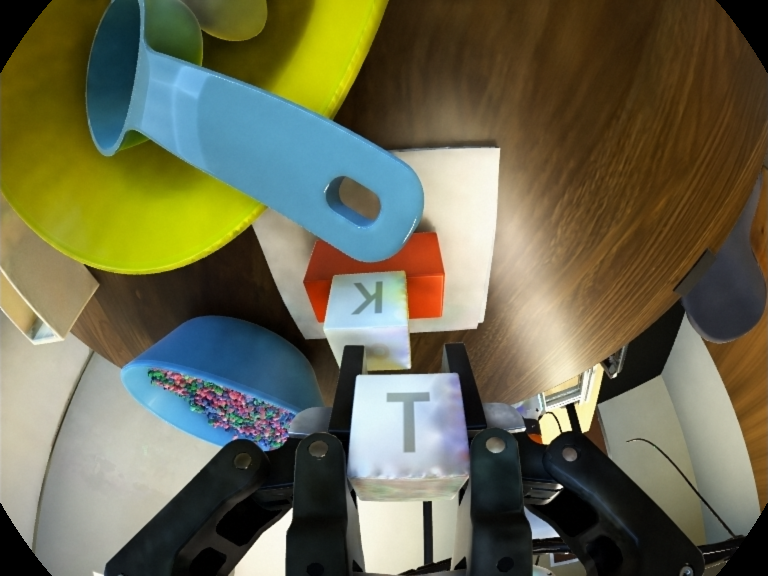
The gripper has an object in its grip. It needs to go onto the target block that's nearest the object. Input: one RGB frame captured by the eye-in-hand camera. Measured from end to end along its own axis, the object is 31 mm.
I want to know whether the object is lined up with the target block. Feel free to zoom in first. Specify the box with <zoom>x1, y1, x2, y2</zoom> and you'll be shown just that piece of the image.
<zoom>300, 210, 570, 480</zoom>
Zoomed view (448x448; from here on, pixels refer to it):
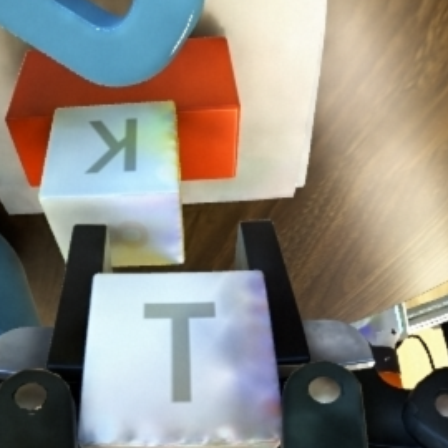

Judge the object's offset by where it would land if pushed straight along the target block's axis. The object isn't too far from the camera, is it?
No, it isn't.

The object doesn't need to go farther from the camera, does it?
Yes, it does.

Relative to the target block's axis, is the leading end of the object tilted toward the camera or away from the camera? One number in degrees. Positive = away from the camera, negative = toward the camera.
6

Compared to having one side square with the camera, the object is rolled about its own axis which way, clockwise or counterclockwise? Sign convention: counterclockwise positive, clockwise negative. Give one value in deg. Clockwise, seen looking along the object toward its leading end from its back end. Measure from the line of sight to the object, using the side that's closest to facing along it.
-2

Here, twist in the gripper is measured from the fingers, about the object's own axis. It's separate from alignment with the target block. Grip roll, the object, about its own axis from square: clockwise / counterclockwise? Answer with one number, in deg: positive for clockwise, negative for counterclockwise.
1

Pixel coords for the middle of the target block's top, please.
(116, 235)

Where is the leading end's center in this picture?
(176, 313)

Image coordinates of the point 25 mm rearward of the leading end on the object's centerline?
(178, 436)

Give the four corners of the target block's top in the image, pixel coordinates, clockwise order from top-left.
(36, 198), (180, 192), (185, 265), (66, 269)

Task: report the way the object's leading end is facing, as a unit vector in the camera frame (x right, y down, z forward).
[0.03, -0.62, 0.79]

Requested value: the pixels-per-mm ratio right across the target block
4.5

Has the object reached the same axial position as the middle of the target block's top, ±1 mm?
No

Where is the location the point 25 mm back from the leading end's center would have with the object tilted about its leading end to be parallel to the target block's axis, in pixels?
(179, 440)

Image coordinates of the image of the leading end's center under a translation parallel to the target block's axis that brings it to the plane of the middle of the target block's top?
(174, 225)
